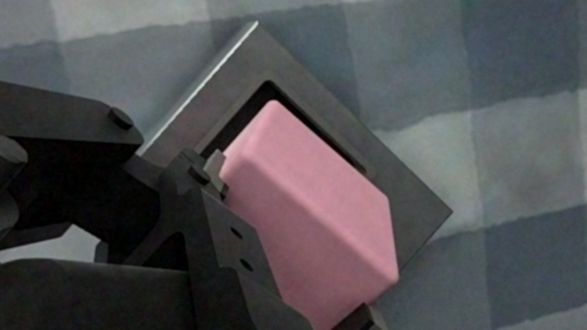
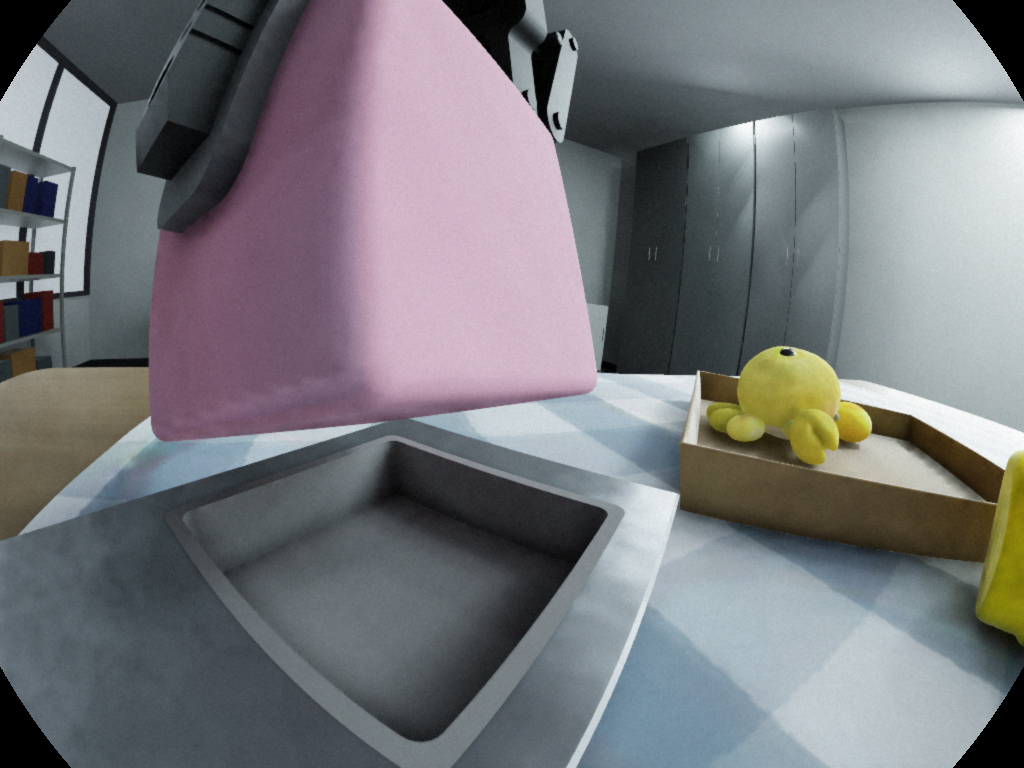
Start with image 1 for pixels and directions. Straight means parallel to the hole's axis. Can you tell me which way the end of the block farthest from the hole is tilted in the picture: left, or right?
Left
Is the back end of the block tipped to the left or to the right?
left
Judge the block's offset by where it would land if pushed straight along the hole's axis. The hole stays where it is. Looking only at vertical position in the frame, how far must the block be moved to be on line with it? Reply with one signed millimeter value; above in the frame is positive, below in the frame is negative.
+2.7 mm
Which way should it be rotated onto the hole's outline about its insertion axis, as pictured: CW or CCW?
CW
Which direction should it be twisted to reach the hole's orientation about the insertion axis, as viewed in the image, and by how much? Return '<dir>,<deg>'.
clockwise,2.6
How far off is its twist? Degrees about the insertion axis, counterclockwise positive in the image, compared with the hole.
+2.6
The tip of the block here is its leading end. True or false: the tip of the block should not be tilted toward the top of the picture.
True
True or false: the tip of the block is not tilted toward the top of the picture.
False
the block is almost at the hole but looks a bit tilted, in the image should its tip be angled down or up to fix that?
its tip should be angled down.
